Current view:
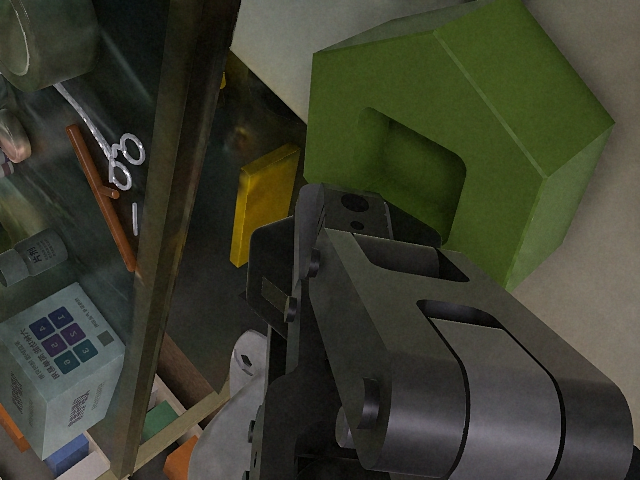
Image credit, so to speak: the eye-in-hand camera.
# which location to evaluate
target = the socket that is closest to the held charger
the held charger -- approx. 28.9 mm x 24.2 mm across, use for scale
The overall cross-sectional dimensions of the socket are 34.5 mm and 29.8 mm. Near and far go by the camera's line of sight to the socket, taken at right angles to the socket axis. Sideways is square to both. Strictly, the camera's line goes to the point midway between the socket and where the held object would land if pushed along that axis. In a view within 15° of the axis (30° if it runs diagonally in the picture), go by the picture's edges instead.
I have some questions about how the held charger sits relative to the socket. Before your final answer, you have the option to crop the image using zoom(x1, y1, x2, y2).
zoom(170, 20, 560, 410)
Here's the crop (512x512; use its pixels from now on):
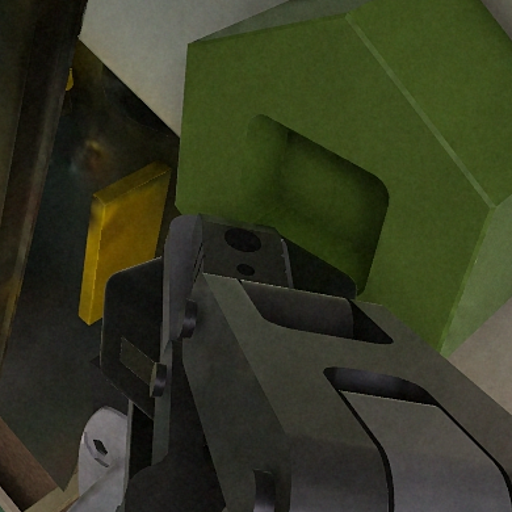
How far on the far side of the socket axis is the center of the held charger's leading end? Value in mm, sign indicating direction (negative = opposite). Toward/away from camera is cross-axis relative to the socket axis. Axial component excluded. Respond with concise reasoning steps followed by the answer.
Leading end at (301, 296), socket at (306, 206)
Gap along the axis ≈ 6.8 mm
Pushed straight in, it lands at (321, 281)
Its miss has a component of 30.6 px away from the camera
Scale that way ≈ 3.33 px/mm
Offset = 30.6 / 3.33 = 9.2 mm
So: +9.2
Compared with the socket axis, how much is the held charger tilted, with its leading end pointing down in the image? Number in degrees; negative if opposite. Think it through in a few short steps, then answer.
Leading end at (301, 296)
30 mm back along its center line: (192, 343)
If it were straight, that would be at (201, 370)
The difference has a component of 27.1 px up in the image
At about 5.42 px/mm, that's 27.1 / 5.42 = 5.0 mm
Its tail end leans asin(5.0 / 30) = 10° that way, so its leading end points down in the image
So: +10
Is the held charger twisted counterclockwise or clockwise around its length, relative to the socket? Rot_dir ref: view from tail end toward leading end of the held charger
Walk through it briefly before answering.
Across its leading end, its midline runs from (254, 265) to (352, 329)
Matched to the socket, that would run from (255, 260) to (350, 334)
So it's rolled about 6° counterclockwise
So: counterclockwise
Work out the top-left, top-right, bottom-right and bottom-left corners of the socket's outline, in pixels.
(250, 106), (394, 185), (360, 304), (234, 224)
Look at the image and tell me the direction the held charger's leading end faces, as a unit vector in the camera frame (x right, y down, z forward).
[0.74, -0.29, 0.61]
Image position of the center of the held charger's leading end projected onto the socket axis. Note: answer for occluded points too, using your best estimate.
(285, 220)
